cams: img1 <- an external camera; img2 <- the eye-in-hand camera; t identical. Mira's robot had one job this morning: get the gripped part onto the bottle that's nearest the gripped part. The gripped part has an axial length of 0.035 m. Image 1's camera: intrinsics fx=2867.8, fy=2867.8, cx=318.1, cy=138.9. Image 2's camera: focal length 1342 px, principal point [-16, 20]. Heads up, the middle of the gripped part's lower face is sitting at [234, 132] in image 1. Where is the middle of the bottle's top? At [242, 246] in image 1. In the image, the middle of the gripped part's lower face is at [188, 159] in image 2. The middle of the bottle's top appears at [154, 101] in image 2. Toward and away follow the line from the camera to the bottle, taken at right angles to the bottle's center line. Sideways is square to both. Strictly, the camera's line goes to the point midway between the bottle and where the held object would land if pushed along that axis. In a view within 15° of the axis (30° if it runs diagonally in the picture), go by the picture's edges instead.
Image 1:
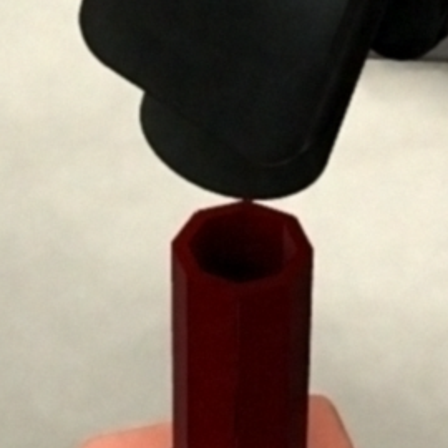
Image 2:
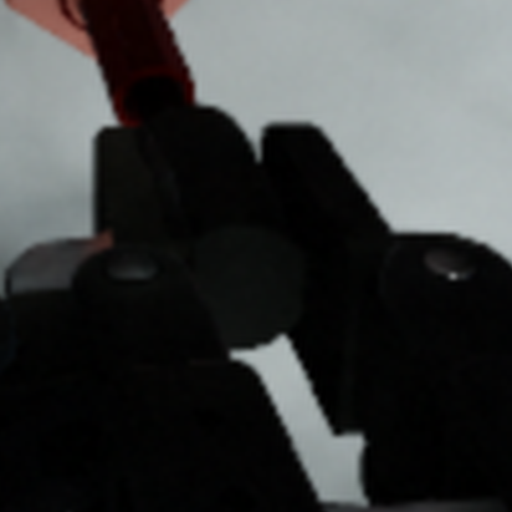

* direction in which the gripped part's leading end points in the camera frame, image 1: [-0.26, 0.71, 0.66]
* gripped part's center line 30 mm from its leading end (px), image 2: [230, 269]
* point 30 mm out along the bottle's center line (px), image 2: [206, 236]
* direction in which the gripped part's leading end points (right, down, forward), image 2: [-0.02, -0.33, 0.95]
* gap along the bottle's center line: 14 mm
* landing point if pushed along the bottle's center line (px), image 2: [165, 99]
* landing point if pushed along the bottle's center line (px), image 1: [233, 256]
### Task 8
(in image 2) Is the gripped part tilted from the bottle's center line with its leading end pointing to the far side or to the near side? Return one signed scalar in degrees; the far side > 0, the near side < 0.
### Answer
13.9
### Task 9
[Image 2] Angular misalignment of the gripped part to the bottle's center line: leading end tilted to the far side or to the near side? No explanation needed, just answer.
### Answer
far side
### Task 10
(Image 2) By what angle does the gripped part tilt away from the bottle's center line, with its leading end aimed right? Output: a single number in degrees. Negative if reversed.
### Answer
0.4
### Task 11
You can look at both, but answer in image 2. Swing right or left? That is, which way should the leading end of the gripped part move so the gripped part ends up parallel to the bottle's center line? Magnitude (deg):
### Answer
left, 0.4°
